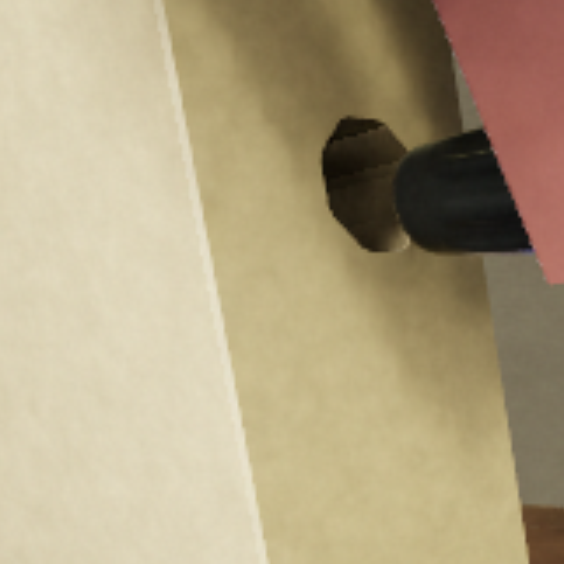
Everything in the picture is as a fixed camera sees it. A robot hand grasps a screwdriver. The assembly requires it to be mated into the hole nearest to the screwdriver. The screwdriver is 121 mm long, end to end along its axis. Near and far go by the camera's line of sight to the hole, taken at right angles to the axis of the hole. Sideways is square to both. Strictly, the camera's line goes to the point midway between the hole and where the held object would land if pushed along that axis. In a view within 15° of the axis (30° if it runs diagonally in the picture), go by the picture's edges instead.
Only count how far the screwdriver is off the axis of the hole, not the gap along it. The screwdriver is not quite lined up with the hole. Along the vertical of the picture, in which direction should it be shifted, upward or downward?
Upward

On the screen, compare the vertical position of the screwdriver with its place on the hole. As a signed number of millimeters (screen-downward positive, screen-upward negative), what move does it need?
-2 mm

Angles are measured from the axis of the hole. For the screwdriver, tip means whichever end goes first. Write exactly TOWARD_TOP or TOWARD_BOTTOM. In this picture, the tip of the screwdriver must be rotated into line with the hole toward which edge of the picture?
TOWARD_BOTTOM

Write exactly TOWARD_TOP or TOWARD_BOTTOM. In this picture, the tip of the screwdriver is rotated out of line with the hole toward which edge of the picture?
TOWARD_TOP

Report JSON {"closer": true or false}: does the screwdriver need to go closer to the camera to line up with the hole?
{"closer": true}

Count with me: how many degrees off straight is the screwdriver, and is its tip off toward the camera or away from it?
9 degrees, toward the camera.
